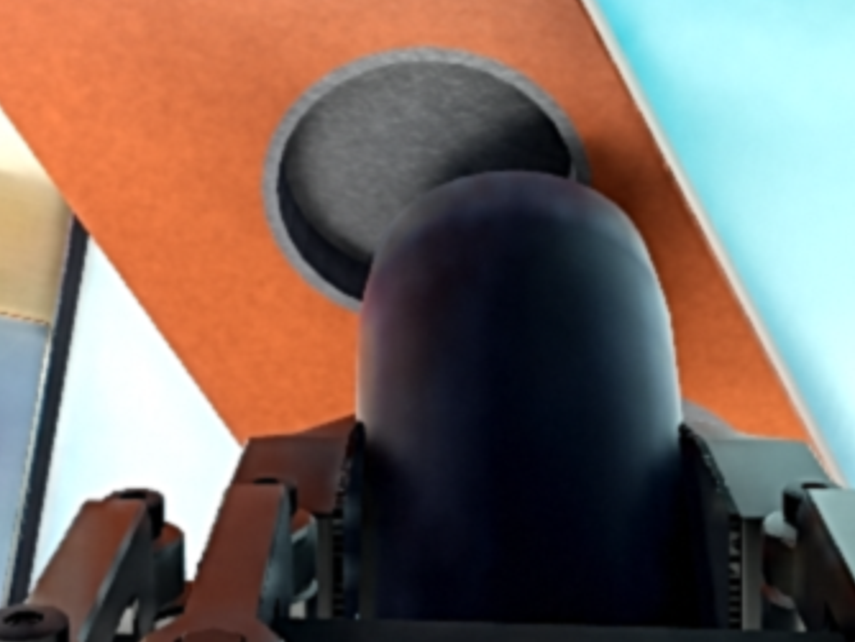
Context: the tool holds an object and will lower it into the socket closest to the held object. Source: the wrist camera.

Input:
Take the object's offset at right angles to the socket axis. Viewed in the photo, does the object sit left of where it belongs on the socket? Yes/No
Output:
No

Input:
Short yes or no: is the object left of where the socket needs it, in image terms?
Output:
No

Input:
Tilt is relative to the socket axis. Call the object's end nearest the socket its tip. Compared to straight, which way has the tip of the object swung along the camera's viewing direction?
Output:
Toward the camera

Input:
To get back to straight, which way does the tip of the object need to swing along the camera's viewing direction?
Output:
Away from the camera

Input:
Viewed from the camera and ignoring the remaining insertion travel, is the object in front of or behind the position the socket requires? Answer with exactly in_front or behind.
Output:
behind
